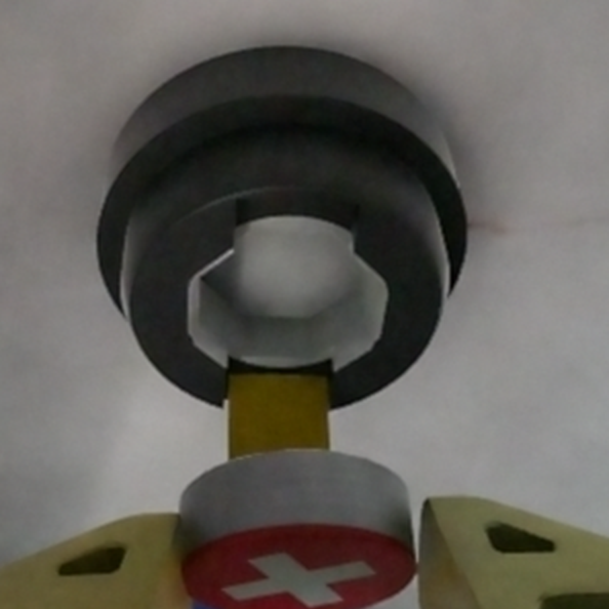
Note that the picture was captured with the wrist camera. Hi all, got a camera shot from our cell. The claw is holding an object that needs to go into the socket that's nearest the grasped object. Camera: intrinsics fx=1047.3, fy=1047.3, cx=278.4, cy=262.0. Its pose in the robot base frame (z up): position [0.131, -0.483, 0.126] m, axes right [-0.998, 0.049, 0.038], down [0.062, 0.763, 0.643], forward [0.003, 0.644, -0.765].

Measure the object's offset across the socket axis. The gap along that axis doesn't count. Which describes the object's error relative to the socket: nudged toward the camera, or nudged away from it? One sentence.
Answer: It's nudged toward the camera.

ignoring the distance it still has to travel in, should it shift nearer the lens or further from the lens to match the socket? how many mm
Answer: further from the lens, 10 mm

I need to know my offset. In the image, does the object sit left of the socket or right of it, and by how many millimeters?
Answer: Left of it, 1 mm

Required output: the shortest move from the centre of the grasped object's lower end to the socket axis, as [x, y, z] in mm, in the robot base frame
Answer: [-0.7, 9.8, 0.0]

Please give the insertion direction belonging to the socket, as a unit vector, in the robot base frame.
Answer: [0.00, 0.00, -1.00]

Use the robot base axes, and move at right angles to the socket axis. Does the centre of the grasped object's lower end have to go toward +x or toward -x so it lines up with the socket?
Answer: -x

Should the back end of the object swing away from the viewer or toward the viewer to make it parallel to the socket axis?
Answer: Toward

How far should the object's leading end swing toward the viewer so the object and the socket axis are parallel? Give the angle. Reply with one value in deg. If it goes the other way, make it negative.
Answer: -13

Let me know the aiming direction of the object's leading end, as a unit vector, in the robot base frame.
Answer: [-0.01, -0.23, -0.97]

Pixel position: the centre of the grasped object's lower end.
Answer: (294, 499)

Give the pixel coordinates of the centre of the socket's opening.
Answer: (287, 303)

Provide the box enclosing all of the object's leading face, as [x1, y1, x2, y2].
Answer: [179, 447, 408, 542]

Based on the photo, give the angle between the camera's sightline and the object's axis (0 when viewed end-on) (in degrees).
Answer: 66 deg

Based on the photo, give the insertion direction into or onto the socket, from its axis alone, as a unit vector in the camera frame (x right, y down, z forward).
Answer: [-0.04, -0.64, 0.76]

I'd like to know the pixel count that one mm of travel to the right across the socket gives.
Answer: 7.7

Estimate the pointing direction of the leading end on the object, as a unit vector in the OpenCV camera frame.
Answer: [-0.04, -0.80, 0.59]

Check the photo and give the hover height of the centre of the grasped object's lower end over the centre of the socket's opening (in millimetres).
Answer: 39 mm

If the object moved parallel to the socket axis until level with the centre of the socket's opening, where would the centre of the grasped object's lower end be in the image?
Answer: (278, 245)

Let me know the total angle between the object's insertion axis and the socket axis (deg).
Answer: 13 deg
